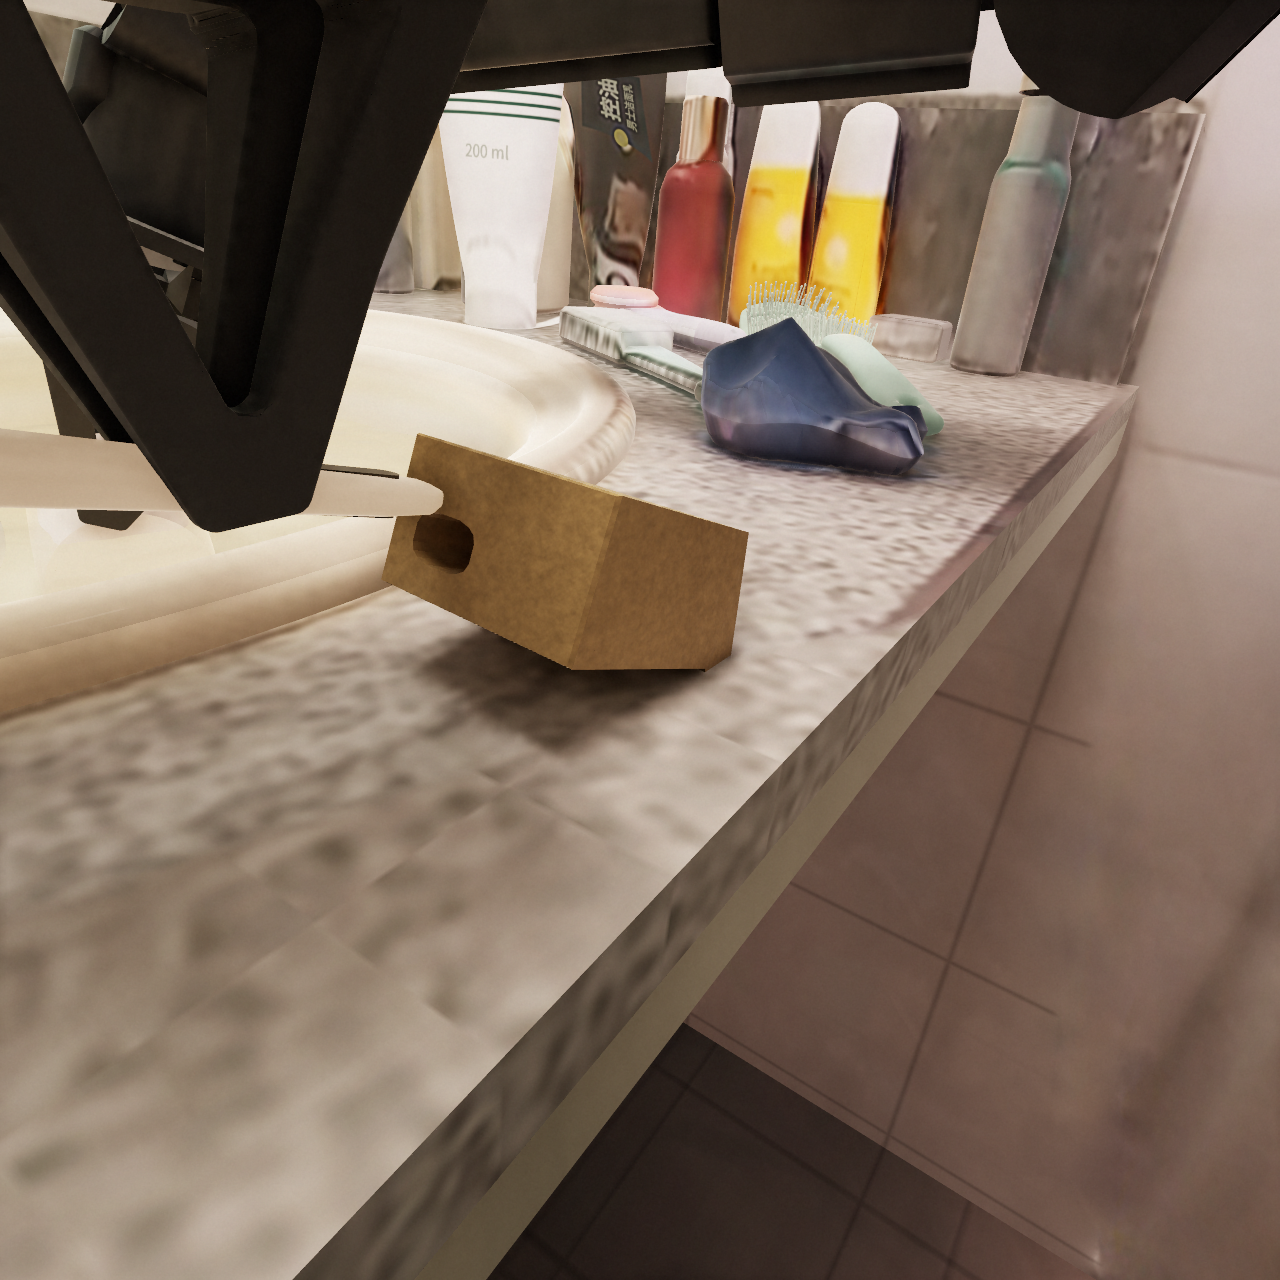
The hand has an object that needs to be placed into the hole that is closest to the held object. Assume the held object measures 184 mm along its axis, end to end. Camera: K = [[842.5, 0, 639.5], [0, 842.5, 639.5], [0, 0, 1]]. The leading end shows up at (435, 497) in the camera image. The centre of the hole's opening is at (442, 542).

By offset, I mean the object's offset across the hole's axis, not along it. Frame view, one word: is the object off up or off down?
up

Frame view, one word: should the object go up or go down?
down

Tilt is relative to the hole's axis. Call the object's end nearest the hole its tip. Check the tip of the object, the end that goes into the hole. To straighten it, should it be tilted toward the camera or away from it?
Away from it
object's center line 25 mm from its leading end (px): (291, 487)
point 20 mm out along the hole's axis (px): (342, 526)
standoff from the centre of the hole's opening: 2.5 mm
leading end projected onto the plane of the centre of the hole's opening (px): (446, 499)
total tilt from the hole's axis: 9 degrees
